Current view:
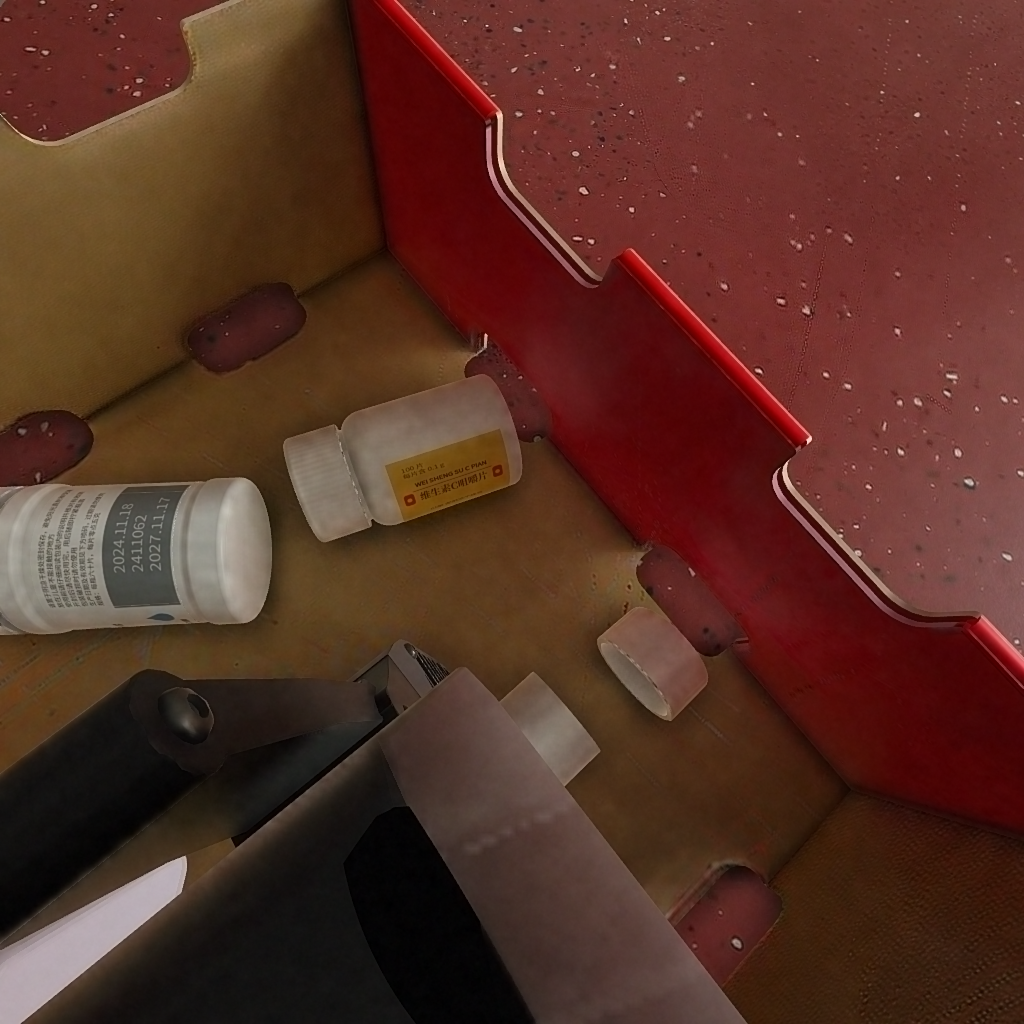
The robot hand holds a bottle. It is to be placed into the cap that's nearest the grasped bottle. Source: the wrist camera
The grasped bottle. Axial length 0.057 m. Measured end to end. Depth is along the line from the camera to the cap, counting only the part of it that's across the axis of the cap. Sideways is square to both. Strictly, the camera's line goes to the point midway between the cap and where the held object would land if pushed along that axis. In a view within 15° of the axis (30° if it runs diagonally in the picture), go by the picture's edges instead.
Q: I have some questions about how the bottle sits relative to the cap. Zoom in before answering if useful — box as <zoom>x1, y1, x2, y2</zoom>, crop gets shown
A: <zoom>480, 550, 730, 800</zoom>
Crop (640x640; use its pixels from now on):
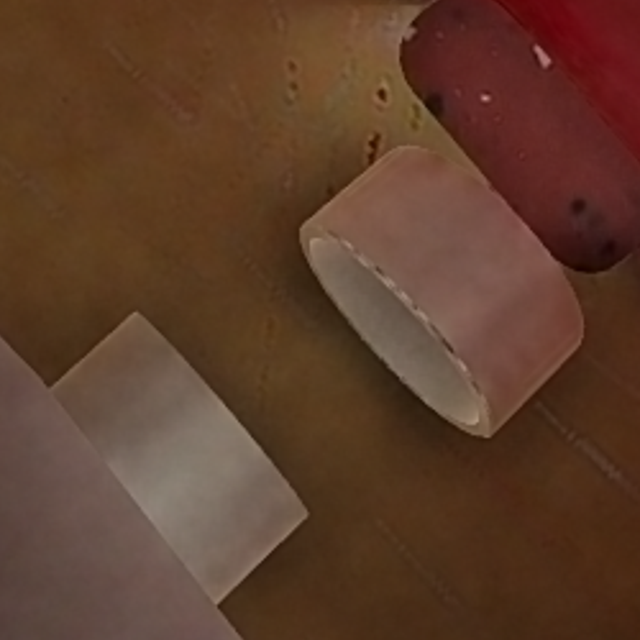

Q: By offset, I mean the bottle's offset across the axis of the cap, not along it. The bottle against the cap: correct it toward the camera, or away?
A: away

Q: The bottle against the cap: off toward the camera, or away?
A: toward the camera

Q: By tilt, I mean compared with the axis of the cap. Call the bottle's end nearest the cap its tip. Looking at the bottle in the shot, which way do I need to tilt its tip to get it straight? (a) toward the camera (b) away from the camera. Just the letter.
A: b
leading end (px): [219, 411]
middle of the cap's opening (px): [391, 330]
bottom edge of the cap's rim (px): [475, 424]
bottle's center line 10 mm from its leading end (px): [146, 479]
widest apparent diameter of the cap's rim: 247 px
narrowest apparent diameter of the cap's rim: 52 px
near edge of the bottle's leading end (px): [223, 403]
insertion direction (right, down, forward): [0.77, -0.59, 0.25]
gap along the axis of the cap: 22.4 mm
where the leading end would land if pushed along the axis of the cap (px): [375, 269]
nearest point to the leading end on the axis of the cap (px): [245, 464]
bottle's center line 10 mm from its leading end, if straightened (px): [145, 477]
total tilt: 3°
